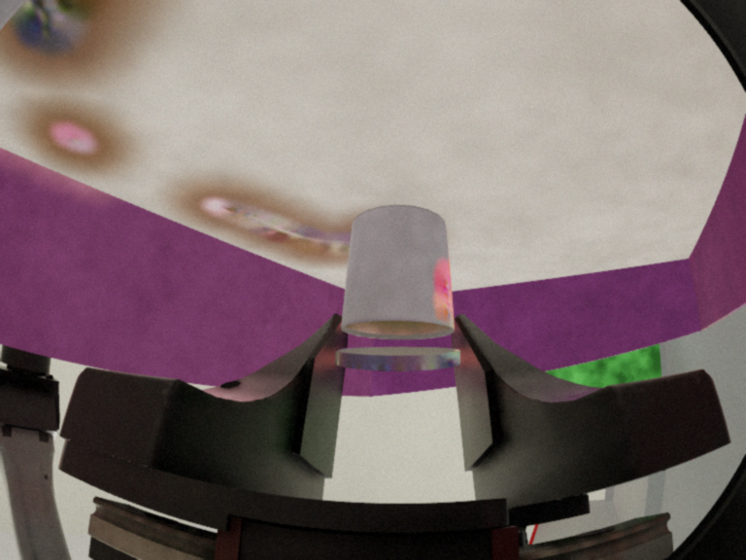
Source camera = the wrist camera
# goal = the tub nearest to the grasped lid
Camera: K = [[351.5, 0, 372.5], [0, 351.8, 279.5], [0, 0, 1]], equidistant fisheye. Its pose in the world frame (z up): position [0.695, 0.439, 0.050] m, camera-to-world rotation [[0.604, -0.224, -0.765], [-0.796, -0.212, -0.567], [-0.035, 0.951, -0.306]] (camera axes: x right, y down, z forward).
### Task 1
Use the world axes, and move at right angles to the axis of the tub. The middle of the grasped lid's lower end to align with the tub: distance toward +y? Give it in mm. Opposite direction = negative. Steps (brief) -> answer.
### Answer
Move to the right ≈ -0.1 mm, along [0.66, -0.76, 0.00]
Move away from the viewer ≈ 0.0 mm, along [-0.76, -0.66, 0.00]
y: -0.1 × -0.76 + 0.0 × -0.66 = 0.1 mm
Final answer: 0.1

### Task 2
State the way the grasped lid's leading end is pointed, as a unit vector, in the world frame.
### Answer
[0.12, 0.13, -0.98]

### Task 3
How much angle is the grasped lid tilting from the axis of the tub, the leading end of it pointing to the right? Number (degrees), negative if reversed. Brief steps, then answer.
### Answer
Leading end at x=397, y=350
10 mm back along its center line: x=397, y=376
If it were straight, that would be at x=397, y=376
The difference has a component of 0.5 px to the right
At about 2.63 px/mm, that's 0.5 / 2.63 = 0.2 mm
Its tail end leans asin(0.2 / 10) = 1° that way, so its leading end points to the left
Final answer: -1

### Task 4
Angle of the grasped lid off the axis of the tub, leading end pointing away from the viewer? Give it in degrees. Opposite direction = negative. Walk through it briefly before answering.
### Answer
If it were straight, the grasped lid would be seen about 84° from end-on
It's seen about 94° from end-on
Its tail end leans 94 - 84 = 10° away from the viewer, so its leading end points toward the viewer
Final answer: -10

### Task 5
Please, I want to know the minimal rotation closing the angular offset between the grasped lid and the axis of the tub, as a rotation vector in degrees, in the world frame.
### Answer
[-8, 7, 0]

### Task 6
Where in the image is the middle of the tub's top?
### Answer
x=397, y=331

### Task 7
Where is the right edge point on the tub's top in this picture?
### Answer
x=434, y=332

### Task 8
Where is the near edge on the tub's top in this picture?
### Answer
x=397, y=324

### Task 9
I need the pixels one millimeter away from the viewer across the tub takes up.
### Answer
0.4

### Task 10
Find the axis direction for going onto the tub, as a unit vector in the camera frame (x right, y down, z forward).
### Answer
[0.03, -0.95, 0.31]

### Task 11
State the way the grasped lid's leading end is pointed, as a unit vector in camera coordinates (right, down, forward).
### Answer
[0.00, -0.99, 0.13]

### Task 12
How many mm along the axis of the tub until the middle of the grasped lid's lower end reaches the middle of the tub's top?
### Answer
7.4 mm

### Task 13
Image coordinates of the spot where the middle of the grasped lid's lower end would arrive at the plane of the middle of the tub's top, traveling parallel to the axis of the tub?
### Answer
x=398, y=331

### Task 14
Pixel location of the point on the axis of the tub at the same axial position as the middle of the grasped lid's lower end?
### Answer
x=397, y=350

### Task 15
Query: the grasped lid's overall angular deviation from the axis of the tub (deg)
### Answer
11°
